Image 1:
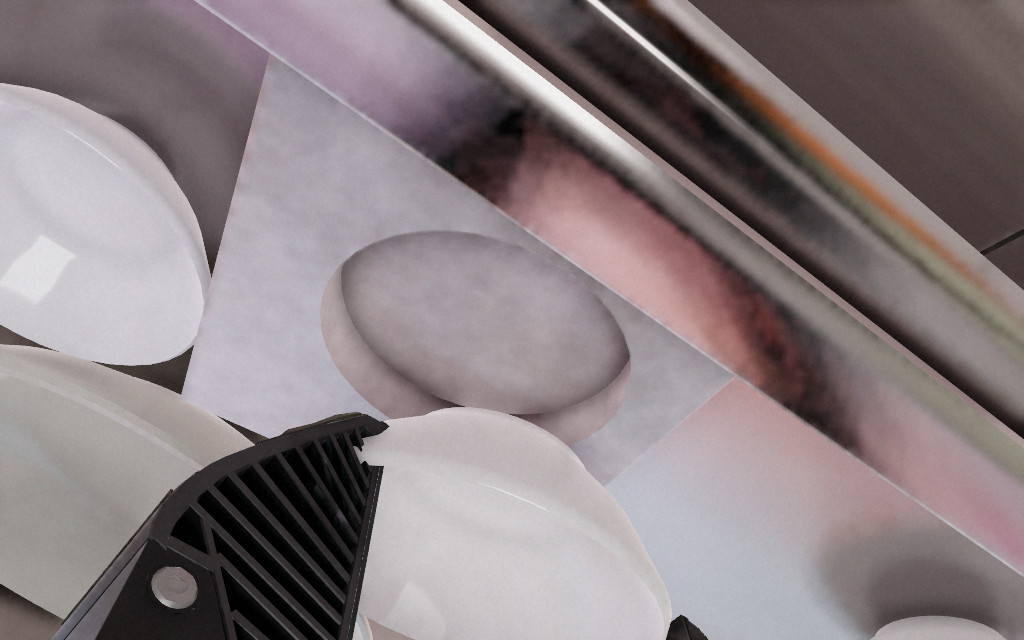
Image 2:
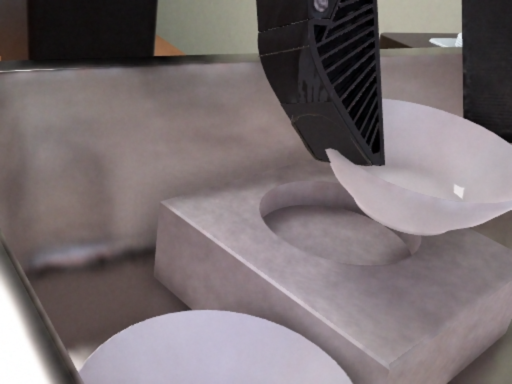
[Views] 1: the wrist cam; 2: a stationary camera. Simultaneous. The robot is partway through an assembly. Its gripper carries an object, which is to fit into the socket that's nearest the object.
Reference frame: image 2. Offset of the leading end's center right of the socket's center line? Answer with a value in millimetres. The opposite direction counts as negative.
19.9
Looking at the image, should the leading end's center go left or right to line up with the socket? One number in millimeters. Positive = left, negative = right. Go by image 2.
19.9
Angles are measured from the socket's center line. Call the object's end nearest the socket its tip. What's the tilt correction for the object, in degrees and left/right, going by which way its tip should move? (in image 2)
3° right
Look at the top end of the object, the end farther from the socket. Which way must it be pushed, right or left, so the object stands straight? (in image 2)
Left
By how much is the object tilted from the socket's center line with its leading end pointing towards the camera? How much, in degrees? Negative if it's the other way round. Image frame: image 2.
-4
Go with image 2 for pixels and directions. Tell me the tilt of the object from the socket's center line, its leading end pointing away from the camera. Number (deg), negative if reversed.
4
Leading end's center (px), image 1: (497, 466)
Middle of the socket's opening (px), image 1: (471, 357)
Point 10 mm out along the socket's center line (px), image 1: (458, 399)
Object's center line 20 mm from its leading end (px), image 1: (465, 562)
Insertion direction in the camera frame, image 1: [0.20, -0.69, 0.70]
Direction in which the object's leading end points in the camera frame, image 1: [0.26, -0.71, 0.65]
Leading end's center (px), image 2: (403, 204)
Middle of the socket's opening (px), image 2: (339, 218)
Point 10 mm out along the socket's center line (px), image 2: (345, 193)
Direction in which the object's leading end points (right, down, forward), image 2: [-0.17, 0.84, 0.52]
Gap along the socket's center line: 9.0 mm
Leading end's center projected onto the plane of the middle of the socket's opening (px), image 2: (397, 226)
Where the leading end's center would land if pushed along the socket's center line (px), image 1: (506, 429)
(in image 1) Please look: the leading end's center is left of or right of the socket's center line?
Right
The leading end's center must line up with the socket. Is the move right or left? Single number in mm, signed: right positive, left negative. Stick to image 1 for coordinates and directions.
-10.1
